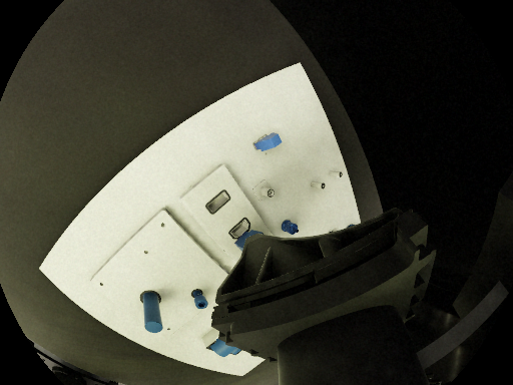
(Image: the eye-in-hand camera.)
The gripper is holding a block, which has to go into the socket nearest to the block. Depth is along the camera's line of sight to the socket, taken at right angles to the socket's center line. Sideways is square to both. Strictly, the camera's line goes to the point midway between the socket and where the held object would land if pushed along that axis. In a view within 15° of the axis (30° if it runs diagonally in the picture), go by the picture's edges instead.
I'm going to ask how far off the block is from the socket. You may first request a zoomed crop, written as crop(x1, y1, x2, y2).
crop(190, 180, 300, 290)
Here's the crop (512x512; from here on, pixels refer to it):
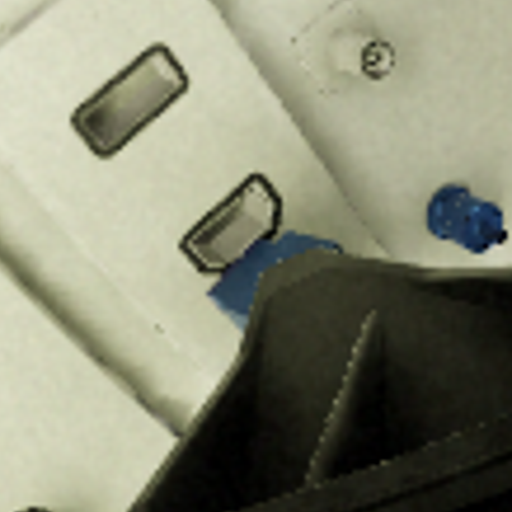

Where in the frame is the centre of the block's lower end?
(241, 278)

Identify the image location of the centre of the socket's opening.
(236, 229)

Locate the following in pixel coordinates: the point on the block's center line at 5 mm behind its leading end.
(255, 282)

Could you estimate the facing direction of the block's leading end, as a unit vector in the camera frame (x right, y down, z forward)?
[-0.60, 0.02, 0.80]

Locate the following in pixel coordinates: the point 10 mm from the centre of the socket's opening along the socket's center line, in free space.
(257, 245)

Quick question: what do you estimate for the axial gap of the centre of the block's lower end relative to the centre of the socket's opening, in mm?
6.7

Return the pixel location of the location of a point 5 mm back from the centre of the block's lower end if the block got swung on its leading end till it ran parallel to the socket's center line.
(252, 287)

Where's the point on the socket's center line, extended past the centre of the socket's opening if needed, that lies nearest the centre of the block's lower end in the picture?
(250, 240)

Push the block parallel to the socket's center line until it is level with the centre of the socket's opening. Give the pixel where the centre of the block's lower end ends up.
(228, 266)
